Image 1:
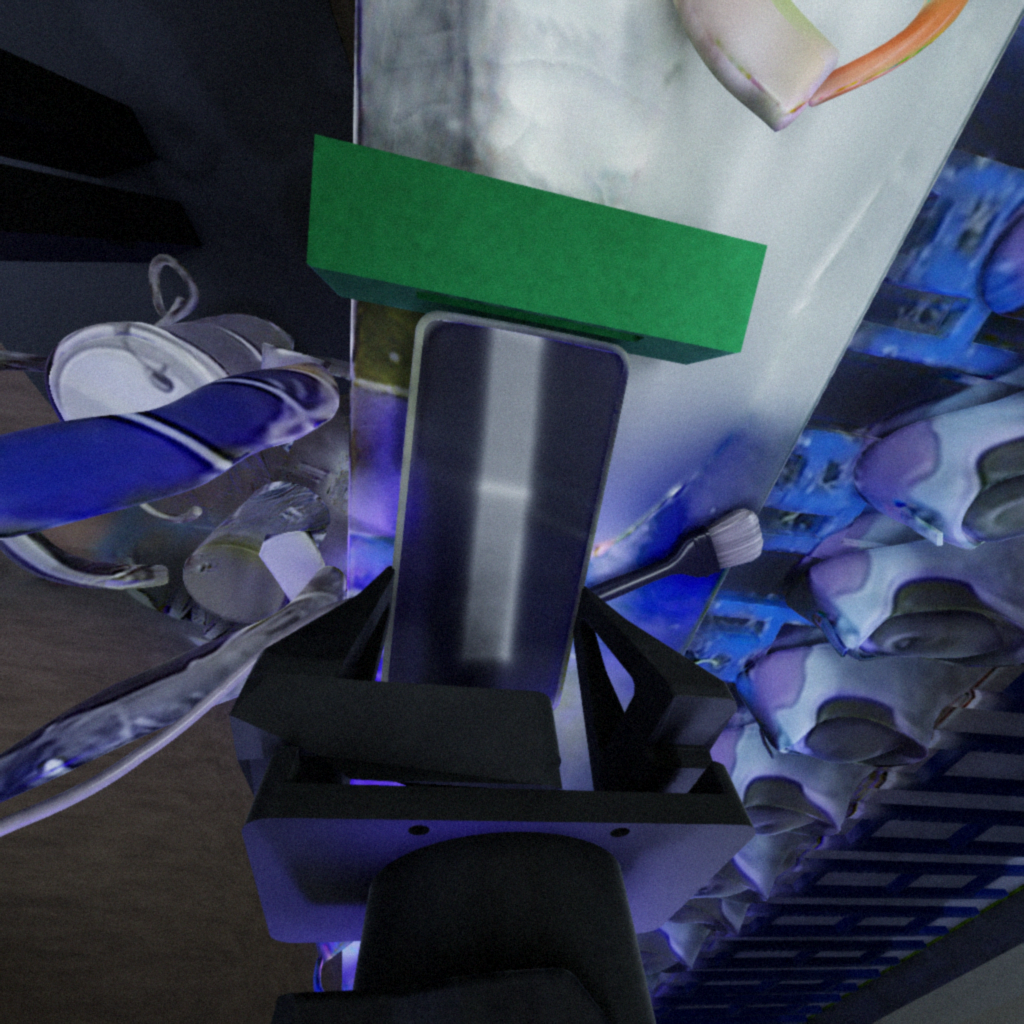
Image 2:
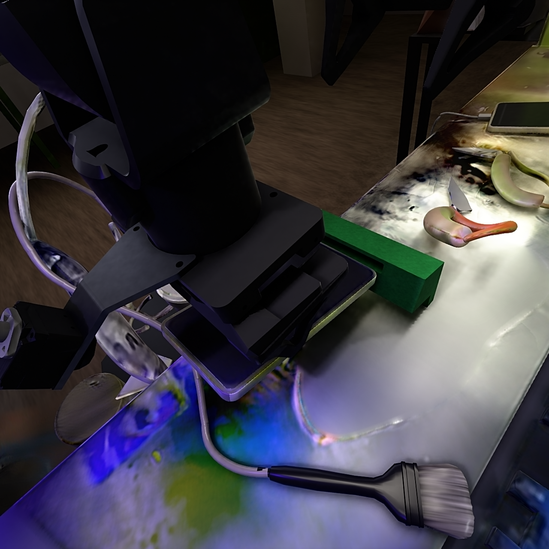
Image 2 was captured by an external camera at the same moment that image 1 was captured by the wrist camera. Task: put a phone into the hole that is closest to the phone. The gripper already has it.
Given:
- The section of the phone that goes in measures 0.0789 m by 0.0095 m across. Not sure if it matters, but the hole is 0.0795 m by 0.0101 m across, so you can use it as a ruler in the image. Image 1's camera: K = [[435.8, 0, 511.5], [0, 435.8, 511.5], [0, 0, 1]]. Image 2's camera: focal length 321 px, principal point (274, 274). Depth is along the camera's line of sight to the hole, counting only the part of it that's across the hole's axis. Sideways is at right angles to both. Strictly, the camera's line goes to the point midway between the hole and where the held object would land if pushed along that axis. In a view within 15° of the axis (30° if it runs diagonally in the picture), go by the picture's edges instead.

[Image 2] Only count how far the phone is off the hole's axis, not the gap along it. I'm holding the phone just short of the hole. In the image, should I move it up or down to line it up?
up

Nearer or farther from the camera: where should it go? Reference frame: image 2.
nearer

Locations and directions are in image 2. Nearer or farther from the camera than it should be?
farther

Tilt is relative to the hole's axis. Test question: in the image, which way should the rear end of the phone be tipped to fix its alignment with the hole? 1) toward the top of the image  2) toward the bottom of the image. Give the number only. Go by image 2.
1

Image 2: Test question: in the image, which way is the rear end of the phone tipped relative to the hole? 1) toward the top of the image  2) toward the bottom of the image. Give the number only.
2

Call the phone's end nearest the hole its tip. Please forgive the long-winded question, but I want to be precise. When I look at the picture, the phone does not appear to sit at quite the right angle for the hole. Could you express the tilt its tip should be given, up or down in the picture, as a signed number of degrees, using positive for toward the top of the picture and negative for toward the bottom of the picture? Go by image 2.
-2°

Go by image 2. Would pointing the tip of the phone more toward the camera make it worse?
Yes

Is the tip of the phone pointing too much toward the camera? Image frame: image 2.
Yes

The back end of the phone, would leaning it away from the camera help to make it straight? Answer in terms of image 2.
No
